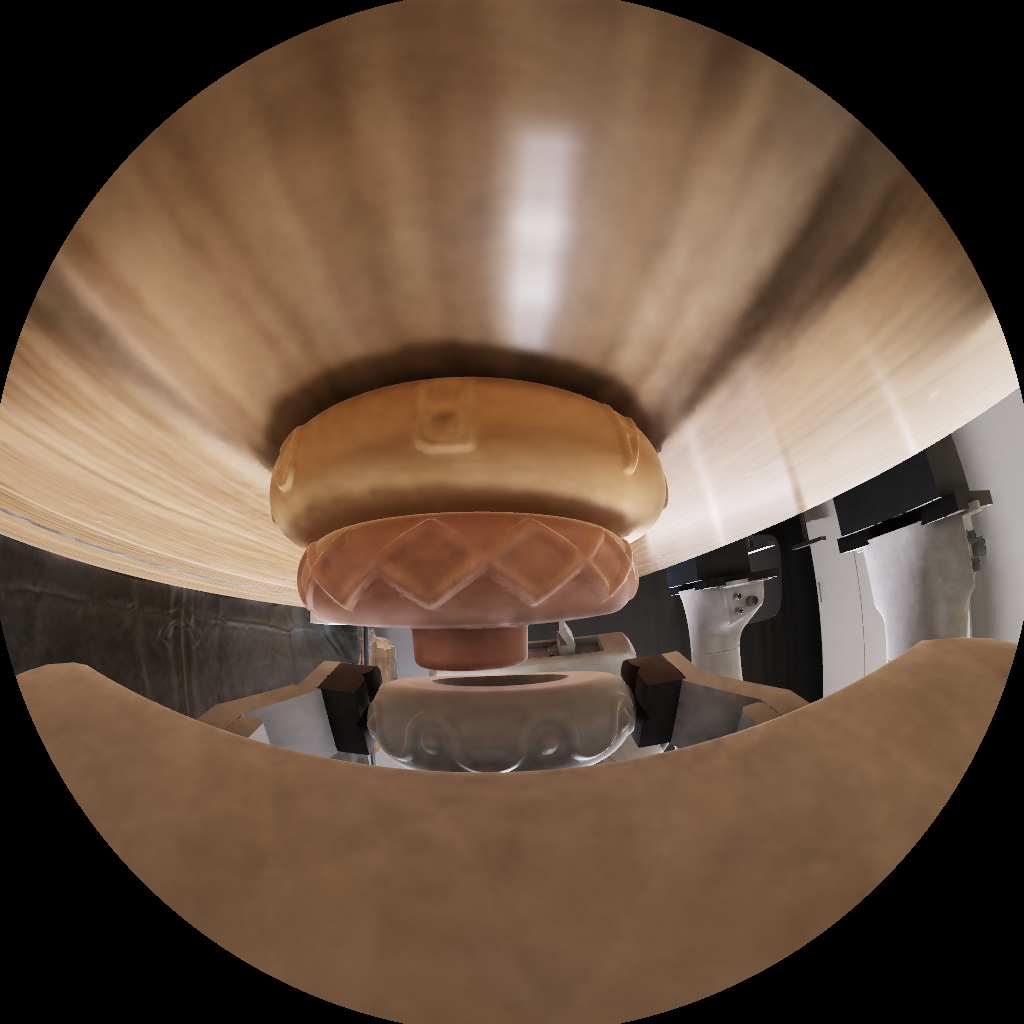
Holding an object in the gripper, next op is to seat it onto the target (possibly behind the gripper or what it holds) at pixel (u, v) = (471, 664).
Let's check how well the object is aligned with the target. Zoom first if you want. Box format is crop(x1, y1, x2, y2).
crop(340, 560, 710, 930)
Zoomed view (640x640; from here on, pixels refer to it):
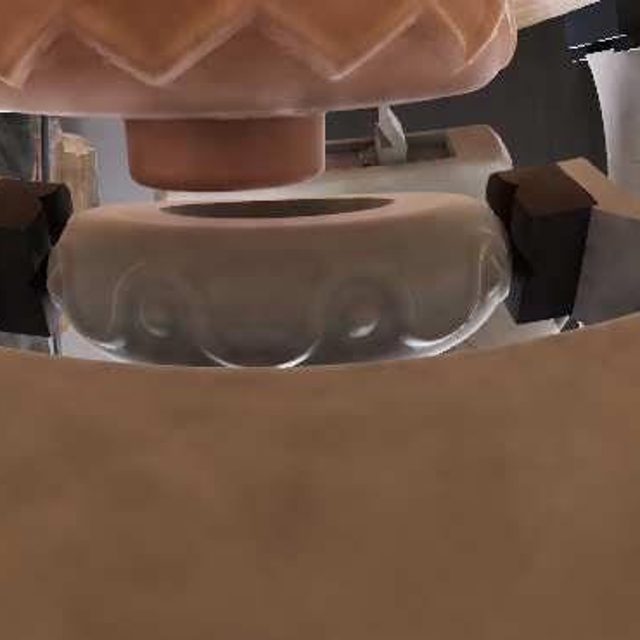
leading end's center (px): (277, 207)
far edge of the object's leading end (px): (270, 196)
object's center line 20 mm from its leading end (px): (284, 343)
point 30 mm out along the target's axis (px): (242, 383)
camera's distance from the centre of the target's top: 8.5 cm
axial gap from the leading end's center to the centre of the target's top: 4.4 mm
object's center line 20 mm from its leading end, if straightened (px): (285, 339)
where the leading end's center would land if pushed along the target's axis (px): (275, 176)
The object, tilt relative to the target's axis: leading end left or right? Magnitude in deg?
right, 1°
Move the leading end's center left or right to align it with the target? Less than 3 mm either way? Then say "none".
left
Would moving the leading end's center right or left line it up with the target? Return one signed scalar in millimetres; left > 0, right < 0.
6.4
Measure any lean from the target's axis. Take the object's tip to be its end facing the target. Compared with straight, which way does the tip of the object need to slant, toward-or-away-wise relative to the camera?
Toward the camera
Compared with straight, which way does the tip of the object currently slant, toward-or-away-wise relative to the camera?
Away from the camera
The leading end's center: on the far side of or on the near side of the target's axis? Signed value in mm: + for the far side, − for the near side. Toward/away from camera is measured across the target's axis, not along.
2.6
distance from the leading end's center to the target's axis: 6.9 mm
